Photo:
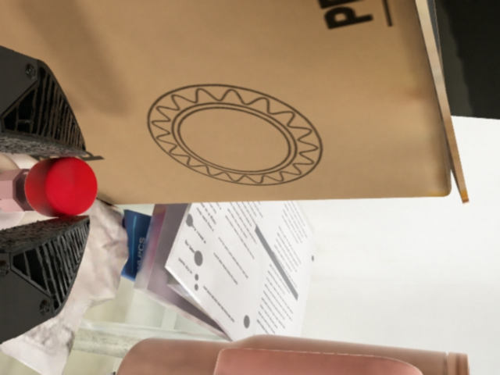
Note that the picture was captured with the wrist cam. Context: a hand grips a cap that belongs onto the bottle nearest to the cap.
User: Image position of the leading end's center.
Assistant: [51, 188]
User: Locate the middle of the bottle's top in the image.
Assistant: [31, 189]
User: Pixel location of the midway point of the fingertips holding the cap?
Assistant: [77, 185]
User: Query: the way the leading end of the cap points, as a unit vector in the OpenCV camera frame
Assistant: [-0.82, 0.05, 0.57]
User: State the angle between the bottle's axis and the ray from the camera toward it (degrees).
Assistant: 40°
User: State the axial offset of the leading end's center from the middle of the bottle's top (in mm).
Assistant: 11.2 mm
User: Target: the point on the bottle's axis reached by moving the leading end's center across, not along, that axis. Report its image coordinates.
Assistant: [50, 188]
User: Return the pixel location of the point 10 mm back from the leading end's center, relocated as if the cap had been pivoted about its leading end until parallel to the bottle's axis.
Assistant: [69, 186]
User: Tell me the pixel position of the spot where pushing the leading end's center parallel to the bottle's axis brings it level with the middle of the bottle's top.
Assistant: [32, 189]
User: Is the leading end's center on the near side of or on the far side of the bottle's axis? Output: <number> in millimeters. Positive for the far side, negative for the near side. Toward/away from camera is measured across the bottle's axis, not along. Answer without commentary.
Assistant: 0.3
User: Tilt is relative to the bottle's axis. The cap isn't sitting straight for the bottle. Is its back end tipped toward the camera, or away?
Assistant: Toward
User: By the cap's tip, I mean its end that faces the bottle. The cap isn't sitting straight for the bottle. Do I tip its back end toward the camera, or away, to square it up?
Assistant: Away
